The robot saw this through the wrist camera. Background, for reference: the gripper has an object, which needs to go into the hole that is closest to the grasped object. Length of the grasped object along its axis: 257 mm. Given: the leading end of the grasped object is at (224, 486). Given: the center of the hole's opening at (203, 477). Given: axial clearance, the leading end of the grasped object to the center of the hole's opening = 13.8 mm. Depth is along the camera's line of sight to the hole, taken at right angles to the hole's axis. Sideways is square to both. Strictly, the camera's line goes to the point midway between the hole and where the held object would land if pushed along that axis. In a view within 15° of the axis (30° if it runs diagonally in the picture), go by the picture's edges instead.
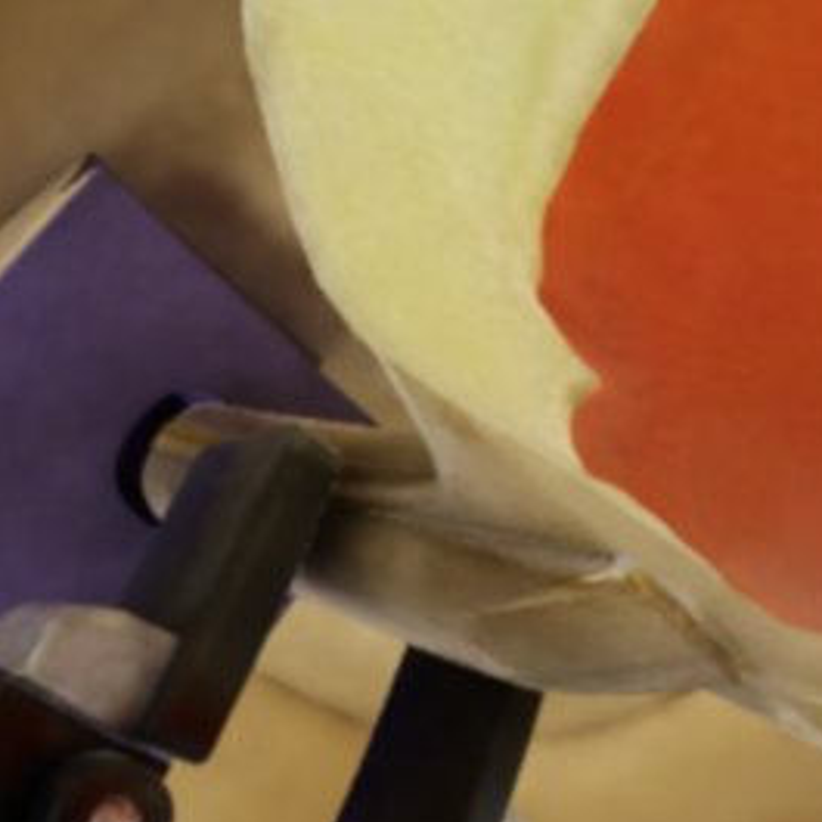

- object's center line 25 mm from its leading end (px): (289, 508)
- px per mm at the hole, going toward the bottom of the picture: 4.8
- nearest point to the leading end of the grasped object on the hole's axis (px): (231, 489)
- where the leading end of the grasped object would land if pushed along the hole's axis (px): (196, 475)
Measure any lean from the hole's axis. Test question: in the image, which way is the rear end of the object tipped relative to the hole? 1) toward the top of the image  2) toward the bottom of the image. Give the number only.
1
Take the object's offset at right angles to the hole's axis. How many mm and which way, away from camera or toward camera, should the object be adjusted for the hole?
1.7 mm away from the camera.
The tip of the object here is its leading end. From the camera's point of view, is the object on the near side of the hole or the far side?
The near side.
